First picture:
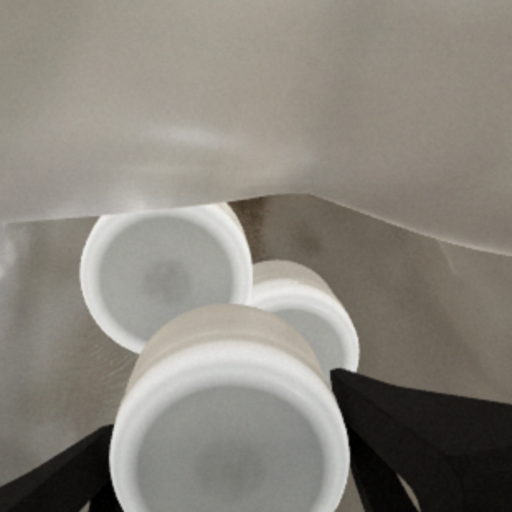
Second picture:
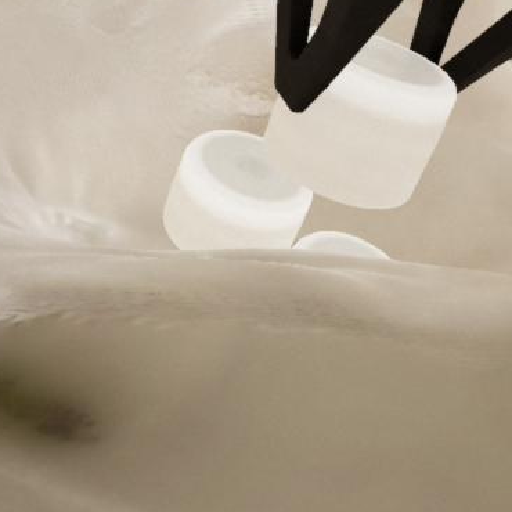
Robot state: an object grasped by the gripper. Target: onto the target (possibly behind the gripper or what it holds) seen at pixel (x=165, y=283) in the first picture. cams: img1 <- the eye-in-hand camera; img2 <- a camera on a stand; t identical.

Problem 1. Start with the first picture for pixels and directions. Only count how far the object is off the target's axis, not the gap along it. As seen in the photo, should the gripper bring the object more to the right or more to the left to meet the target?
It should bring it more to the left.
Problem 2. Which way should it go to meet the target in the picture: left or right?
Left
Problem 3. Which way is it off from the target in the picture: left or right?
Right
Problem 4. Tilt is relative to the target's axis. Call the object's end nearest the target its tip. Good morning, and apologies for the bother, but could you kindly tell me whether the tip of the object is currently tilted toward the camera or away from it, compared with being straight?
Away
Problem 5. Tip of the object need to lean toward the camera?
Yes
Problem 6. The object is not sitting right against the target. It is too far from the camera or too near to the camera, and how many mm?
Too far from the camera, by 24.7 mm.
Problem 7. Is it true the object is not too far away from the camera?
No
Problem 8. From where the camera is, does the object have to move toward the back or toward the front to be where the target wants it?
front
